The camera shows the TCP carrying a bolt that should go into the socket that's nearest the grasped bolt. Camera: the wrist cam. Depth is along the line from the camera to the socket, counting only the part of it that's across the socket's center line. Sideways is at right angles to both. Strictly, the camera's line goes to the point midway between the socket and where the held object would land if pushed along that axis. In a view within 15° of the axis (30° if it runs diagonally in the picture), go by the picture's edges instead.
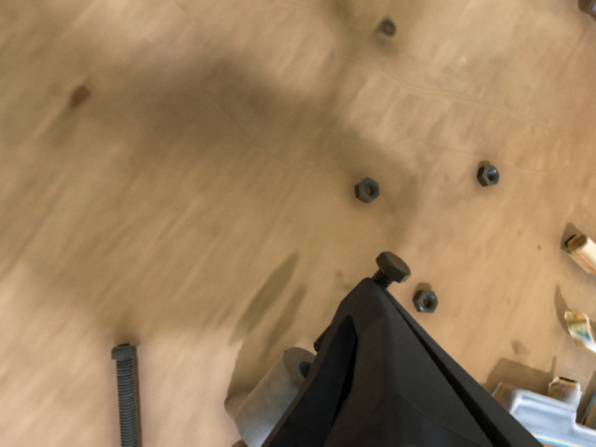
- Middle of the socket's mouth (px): x=310, y=372
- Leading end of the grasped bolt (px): x=319, y=349
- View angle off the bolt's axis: 57 degrees
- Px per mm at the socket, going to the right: 3.2
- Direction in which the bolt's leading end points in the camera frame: [-0.55, 0.75, 0.38]
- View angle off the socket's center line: 58 degrees
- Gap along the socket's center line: 5.0 mm
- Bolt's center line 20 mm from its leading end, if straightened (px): x=355, y=307
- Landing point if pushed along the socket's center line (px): x=311, y=359

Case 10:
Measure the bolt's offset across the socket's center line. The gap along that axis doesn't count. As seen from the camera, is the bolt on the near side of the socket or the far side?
far

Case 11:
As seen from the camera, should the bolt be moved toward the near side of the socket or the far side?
near

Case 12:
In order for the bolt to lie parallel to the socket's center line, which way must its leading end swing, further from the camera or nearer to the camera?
Nearer
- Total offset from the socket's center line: 6.8 mm
